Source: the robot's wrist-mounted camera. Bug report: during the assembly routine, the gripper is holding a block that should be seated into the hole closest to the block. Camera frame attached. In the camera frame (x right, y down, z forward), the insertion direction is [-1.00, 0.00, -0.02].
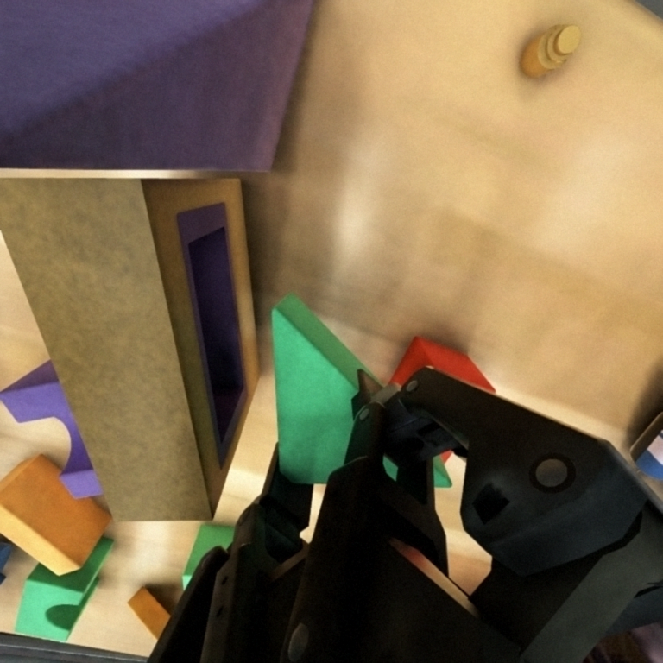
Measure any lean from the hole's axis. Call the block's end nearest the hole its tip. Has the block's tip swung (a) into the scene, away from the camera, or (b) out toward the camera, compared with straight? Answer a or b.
a

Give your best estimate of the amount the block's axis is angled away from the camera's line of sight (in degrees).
79.5 deg

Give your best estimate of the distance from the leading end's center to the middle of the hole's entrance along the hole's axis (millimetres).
22.2 mm

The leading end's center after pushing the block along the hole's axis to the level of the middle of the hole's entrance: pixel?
x=233, y=382

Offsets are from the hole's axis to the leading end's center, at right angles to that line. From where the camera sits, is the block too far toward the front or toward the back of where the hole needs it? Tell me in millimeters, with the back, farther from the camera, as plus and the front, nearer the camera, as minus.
+16.0 mm

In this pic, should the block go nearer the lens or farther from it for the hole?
Nearer

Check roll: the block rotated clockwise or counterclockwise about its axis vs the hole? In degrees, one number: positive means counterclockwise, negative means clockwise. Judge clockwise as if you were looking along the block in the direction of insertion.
-9.0

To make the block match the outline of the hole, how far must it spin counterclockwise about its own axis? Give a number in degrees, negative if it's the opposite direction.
9.0

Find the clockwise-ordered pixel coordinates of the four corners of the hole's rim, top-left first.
x=186, y=243, x=224, y=226, x=244, y=386, x=221, y=445

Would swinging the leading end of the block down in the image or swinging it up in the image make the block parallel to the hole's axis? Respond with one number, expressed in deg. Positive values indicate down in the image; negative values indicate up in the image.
0.9

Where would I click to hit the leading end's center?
x=284, y=382

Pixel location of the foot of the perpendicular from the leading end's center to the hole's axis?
x=279, y=333

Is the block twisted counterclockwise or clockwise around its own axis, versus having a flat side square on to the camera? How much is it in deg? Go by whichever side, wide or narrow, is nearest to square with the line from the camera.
counterclockwise, 24.3 deg

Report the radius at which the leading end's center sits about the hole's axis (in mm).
25.9 mm
